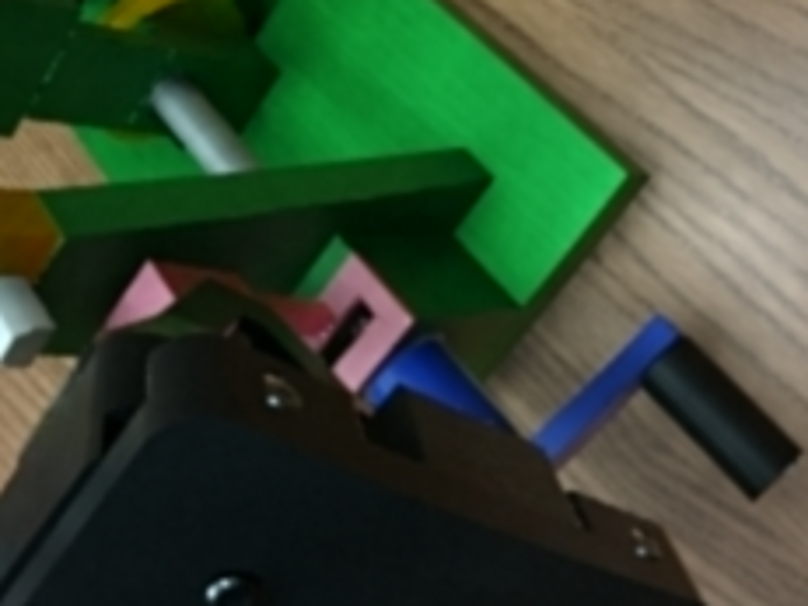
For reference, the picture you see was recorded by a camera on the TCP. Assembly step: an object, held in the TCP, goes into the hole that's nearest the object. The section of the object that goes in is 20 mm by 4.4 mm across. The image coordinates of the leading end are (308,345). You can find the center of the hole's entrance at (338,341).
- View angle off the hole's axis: 37 deg
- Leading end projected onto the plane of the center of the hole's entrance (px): (340,341)
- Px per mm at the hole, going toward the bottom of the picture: 4.8
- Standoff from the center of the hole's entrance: 10.9 mm
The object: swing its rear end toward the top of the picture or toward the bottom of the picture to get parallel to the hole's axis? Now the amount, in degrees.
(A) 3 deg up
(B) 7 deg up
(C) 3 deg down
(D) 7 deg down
D
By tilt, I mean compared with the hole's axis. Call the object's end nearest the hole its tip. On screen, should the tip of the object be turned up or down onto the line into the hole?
up
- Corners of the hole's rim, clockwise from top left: (358,296), (374,315), (318,384), (303,366)
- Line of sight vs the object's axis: 41 deg
